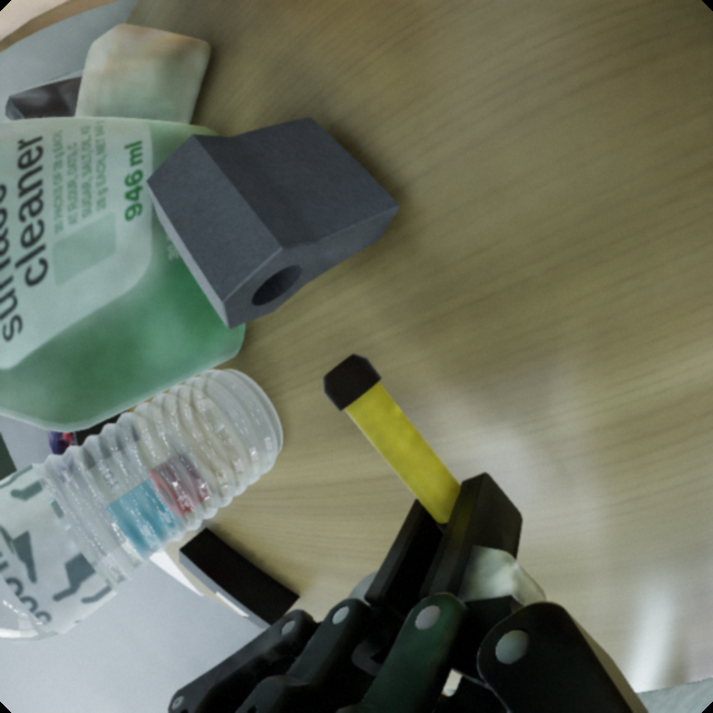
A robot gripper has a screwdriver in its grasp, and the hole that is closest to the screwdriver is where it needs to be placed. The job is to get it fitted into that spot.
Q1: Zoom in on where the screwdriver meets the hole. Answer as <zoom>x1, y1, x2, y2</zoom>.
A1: <zoom>140, 180, 470, 510</zoom>
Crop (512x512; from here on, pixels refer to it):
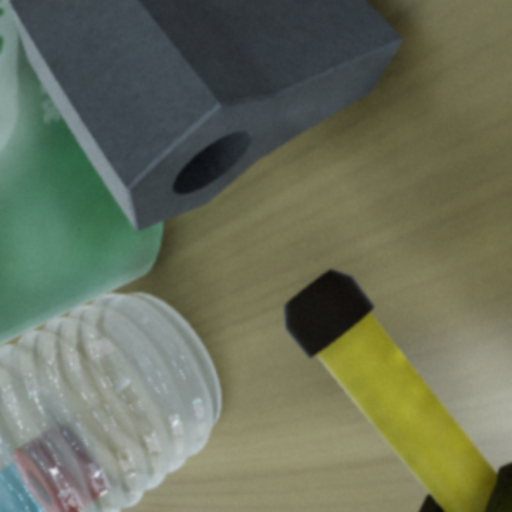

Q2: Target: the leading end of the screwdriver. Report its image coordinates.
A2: (307,287)

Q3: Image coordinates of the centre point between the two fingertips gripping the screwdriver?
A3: (511,507)

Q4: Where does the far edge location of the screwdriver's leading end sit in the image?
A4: (308,289)

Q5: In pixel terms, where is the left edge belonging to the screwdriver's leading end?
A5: (278,310)

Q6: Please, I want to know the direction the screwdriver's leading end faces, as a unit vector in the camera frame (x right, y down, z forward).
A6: [-0.62, -0.78, 0.03]

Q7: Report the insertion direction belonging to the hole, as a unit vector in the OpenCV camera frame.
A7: [-0.61, -0.79, 0.04]

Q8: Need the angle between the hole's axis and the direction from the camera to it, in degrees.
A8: 70

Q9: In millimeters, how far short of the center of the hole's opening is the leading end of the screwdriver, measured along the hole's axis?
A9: 25.0 mm

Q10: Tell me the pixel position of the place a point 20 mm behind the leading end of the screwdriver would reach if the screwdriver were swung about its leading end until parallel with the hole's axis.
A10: (382,384)

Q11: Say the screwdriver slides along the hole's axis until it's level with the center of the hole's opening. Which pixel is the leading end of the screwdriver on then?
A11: (217,170)

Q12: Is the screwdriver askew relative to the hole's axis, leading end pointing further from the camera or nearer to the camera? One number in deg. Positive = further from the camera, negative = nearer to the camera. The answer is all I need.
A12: 0

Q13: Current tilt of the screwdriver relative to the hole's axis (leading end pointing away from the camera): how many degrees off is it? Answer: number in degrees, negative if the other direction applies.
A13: 0

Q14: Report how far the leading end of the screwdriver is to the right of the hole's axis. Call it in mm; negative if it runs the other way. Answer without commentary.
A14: 0.0

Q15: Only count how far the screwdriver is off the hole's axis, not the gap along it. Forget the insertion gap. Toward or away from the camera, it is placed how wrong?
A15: Too far away from the camera

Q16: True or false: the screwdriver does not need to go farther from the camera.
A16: True
